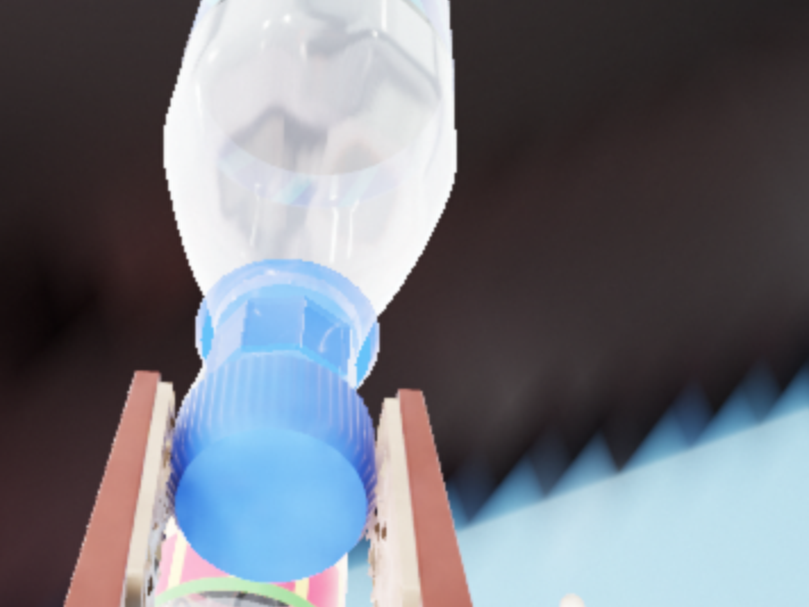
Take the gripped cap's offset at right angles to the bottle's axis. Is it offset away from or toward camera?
Toward

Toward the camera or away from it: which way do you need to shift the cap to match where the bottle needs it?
Away

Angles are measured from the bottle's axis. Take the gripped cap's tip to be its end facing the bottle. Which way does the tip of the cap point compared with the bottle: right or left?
Left

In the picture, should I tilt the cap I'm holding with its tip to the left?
No

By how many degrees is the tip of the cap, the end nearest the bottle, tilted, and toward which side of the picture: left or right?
3° to the left

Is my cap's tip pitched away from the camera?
Yes.
